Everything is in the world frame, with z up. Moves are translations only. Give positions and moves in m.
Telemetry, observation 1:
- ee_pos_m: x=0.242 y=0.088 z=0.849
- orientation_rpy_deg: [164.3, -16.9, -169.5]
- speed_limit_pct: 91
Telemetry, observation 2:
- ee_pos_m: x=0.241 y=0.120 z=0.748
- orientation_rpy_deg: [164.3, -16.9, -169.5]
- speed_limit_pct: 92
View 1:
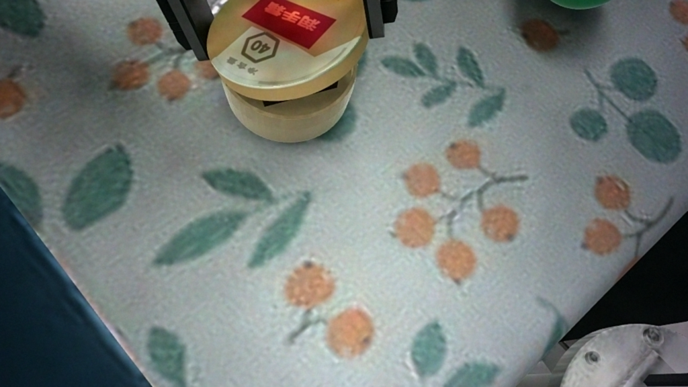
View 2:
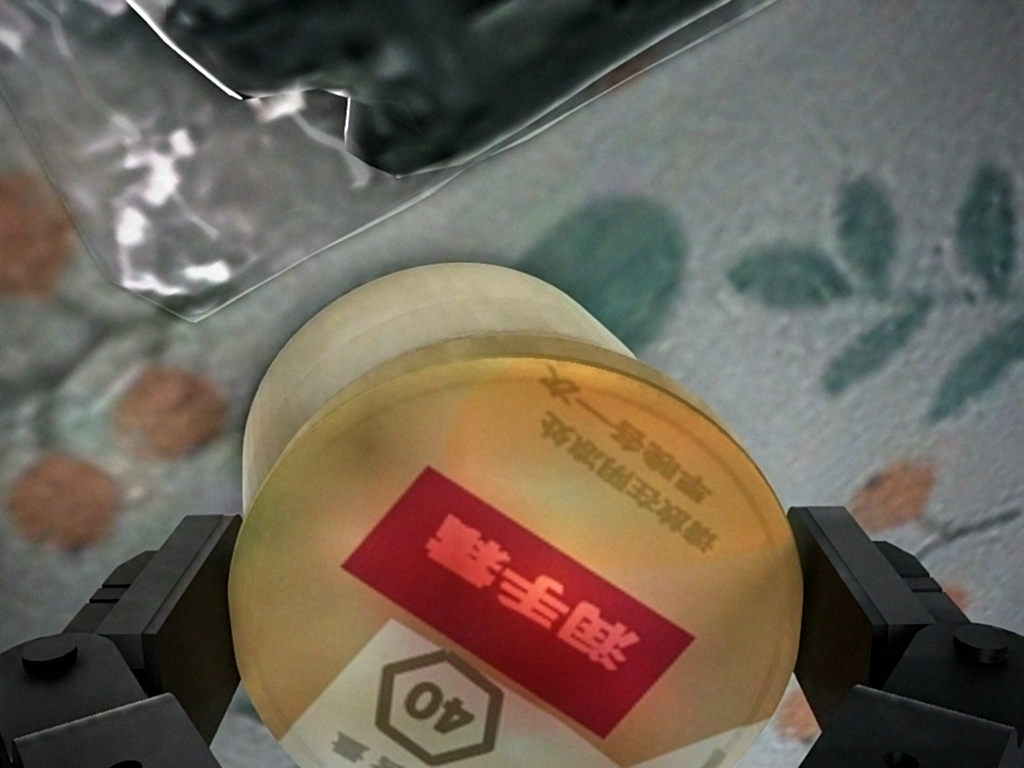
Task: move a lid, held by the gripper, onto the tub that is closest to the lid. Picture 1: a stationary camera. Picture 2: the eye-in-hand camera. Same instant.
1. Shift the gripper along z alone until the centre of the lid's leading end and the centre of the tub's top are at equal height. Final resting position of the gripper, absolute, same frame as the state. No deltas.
x=0.241 y=0.120 z=0.735
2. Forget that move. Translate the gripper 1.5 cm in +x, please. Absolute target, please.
x=0.256 y=0.120 z=0.748
